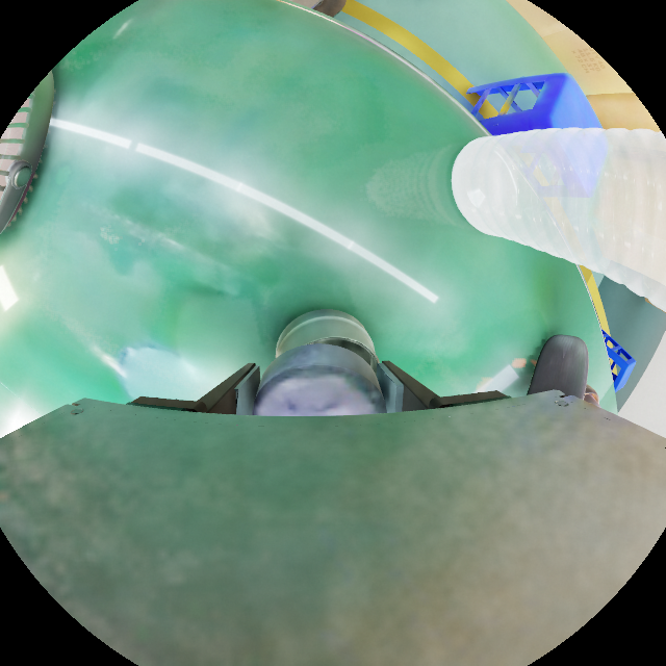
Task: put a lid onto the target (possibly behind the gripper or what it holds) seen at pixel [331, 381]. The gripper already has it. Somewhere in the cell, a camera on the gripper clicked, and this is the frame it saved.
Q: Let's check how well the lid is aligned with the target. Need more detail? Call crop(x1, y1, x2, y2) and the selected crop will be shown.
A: crop(180, 210, 450, 480)
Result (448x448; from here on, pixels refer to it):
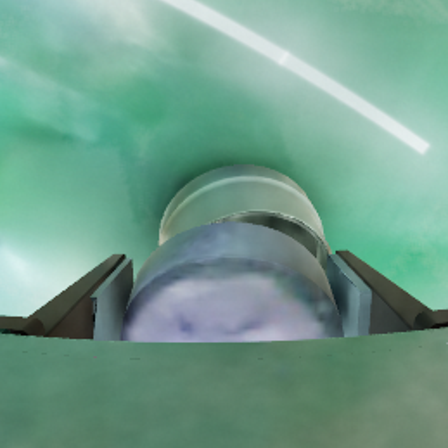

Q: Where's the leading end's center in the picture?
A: [231, 311]

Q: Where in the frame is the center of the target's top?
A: [251, 284]

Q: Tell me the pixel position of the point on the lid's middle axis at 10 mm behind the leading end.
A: [231, 332]

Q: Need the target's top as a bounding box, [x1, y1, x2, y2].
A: [164, 208, 334, 345]

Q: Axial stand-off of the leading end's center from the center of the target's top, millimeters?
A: 12.8 mm

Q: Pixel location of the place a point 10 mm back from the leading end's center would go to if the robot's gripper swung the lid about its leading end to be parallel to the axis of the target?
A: [235, 333]

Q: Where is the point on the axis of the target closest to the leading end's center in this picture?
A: [257, 309]

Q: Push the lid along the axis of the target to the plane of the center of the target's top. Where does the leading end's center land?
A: [226, 286]

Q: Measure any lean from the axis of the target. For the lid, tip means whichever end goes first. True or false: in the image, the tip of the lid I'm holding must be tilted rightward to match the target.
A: False

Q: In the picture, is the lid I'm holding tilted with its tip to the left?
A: No

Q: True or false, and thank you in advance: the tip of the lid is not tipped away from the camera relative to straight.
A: False

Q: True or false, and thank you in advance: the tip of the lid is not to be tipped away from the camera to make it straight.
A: True

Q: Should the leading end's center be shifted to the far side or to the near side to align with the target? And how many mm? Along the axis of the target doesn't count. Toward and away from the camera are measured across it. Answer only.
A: 1.7 mm to the far side

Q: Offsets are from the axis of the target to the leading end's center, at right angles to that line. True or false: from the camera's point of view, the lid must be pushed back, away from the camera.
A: True
